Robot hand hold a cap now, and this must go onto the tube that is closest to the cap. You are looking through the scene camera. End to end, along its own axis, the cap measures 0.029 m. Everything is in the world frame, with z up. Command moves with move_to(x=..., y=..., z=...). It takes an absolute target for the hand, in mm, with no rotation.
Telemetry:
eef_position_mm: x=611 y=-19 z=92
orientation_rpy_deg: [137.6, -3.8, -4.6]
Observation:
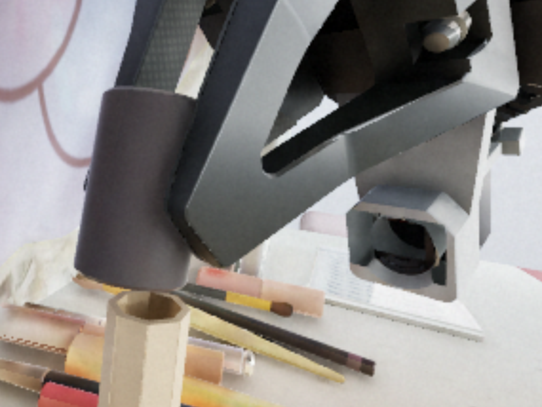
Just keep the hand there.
move_to(x=611, y=-19, z=92)
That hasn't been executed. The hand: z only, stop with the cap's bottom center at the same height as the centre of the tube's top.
move_to(x=611, y=-19, z=86)
